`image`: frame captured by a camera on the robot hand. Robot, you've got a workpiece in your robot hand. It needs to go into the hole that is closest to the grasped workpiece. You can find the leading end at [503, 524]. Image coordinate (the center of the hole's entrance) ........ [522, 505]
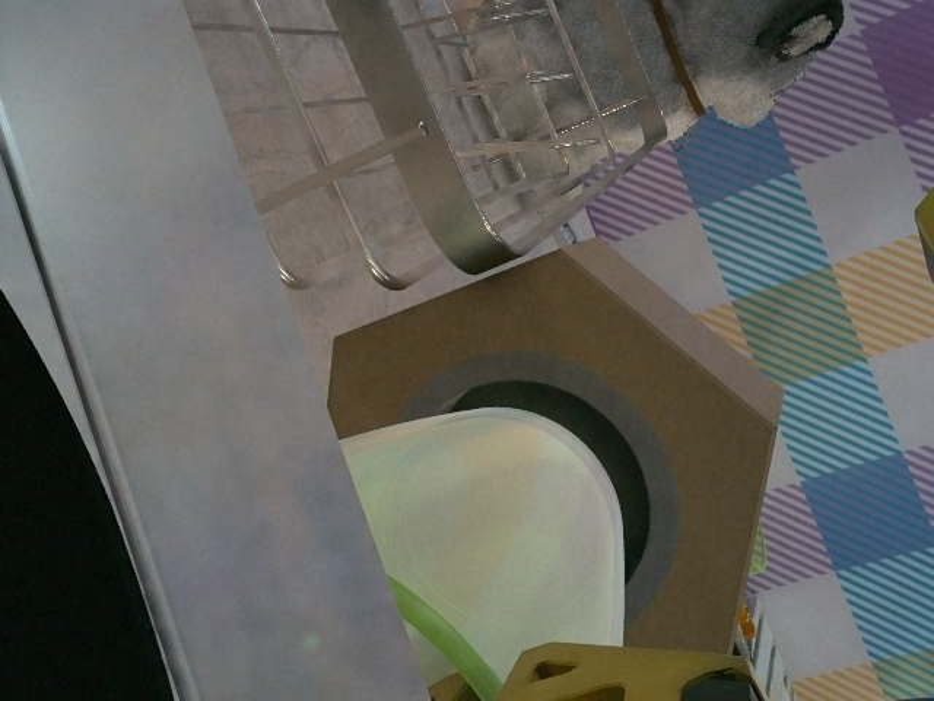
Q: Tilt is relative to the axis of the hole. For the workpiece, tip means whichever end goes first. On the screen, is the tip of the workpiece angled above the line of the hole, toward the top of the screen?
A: No
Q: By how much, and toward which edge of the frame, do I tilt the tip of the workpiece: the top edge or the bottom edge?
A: 3° toward the top edge
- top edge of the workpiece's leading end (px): [505, 406]
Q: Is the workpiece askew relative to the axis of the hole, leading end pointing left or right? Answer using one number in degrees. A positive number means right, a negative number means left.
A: -3
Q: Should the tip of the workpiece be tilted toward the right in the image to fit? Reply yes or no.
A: yes
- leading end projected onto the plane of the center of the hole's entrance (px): [522, 503]
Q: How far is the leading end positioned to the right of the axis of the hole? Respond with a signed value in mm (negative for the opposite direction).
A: 0.0
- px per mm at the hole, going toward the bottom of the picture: 3.7
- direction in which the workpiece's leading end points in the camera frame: [0.27, -0.12, 0.96]
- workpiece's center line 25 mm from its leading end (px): [477, 556]
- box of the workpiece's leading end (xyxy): [391, 406, 622, 638]
